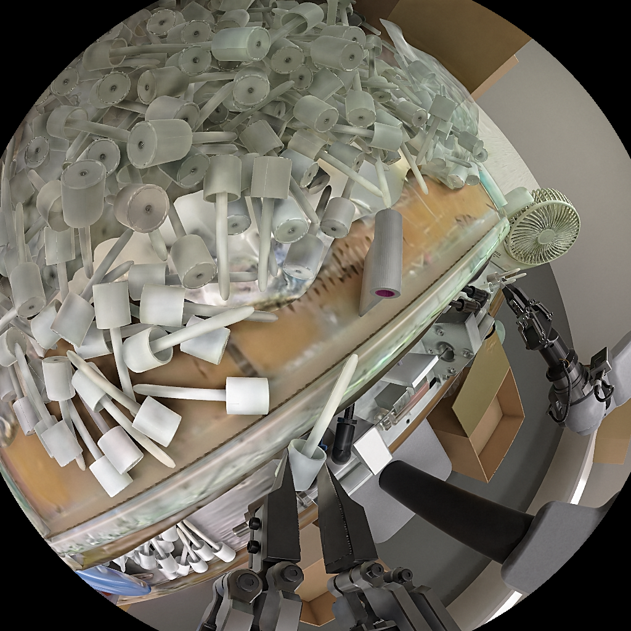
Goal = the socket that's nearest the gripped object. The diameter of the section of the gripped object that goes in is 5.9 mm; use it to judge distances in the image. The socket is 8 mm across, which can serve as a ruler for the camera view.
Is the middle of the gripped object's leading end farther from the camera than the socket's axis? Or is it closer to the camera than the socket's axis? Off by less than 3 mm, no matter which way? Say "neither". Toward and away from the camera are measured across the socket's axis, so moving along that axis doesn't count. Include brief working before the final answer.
Leading end at [355, 353], socket at [385, 293]
Gap along the axis ≈ 27.9 mm
Pushed straight in, it lands at [363, 297]
Its miss has a component of 5.9 px farther from the camera
Scale that way ≈ 0.71 px/mm
Offset = 5.9 / 0.71 = 8.3 mm
=> Farther
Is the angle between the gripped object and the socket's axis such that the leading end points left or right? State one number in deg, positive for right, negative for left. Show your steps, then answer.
Leading end at [355, 353]
50 mm back along its center line: [311, 444]
If it were straight, that would be at [338, 456]
The difference has a component of 29.8 px left
At about 2.08 px/mm, that's 29.8 / 2.08 = 14.3 mm
Its back end leans asin(14.3 / 50) = 17° that way, so its leading end points right
=> 17
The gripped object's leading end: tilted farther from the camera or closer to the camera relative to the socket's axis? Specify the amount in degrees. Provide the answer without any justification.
Closer, 5 degrees
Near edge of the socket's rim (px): [385, 290]
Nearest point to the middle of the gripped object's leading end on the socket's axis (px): [378, 354]
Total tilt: 17 degrees
